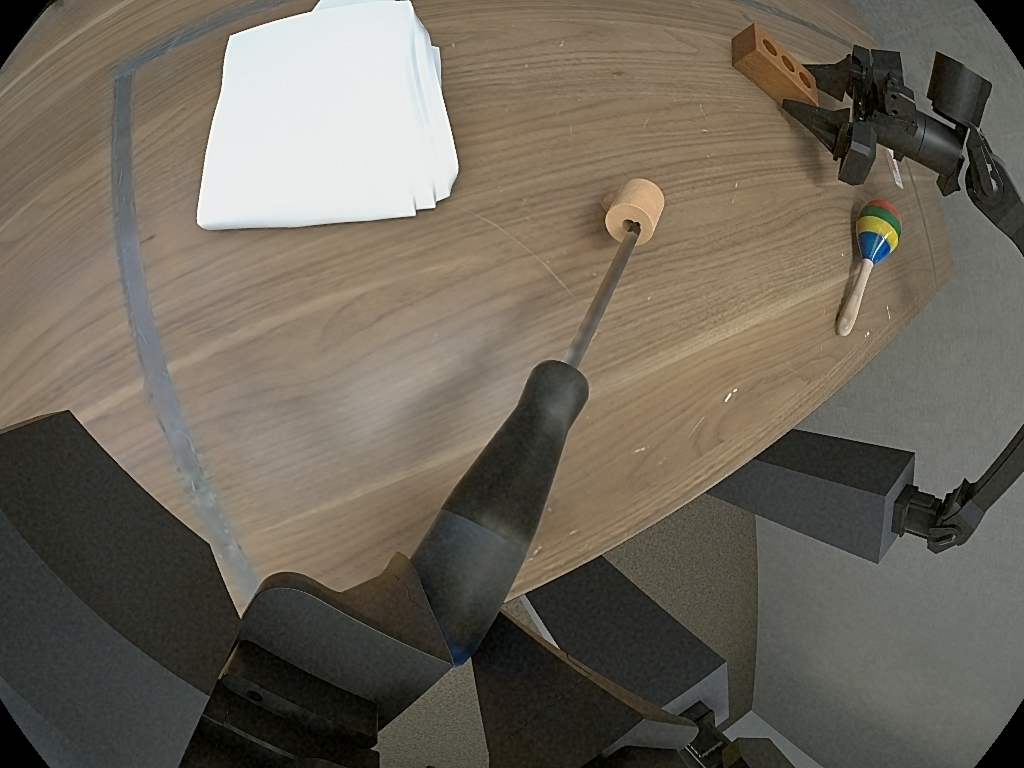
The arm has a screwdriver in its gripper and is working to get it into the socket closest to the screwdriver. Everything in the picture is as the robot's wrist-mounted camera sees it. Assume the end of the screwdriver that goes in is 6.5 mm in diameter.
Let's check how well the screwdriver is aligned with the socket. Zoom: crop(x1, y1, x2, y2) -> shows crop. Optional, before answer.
crop(600, 180, 700, 280)
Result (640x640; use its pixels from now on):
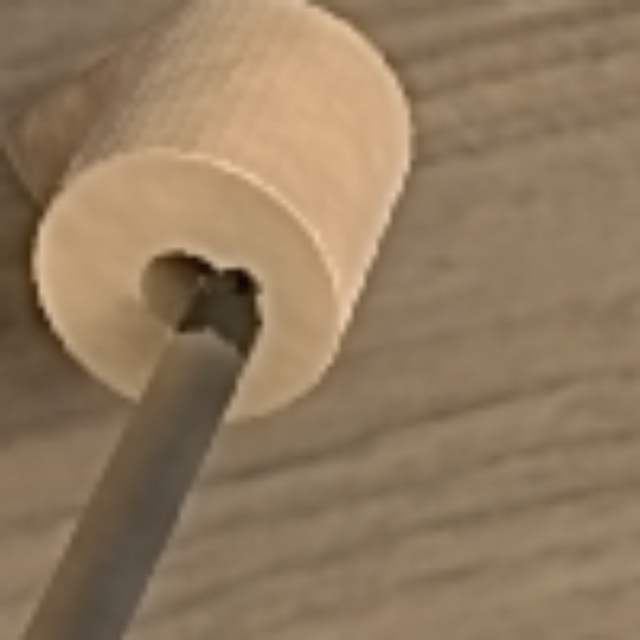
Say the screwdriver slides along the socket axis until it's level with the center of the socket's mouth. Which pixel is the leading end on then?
(245, 272)
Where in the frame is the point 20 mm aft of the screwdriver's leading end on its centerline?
(182, 406)
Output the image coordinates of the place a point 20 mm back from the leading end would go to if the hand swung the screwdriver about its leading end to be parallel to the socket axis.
(182, 405)
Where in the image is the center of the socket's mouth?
(184, 291)
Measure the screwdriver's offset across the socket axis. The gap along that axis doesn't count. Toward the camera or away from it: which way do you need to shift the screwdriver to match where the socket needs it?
Away
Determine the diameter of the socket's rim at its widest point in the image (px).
95 px
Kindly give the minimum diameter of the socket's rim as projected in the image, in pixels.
74 px
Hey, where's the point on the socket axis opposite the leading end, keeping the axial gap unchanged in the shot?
(182, 296)
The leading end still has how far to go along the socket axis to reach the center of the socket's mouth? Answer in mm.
0.9 mm
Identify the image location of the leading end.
(242, 277)
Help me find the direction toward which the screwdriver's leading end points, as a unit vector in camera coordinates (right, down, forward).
[0.44, -0.77, 0.46]
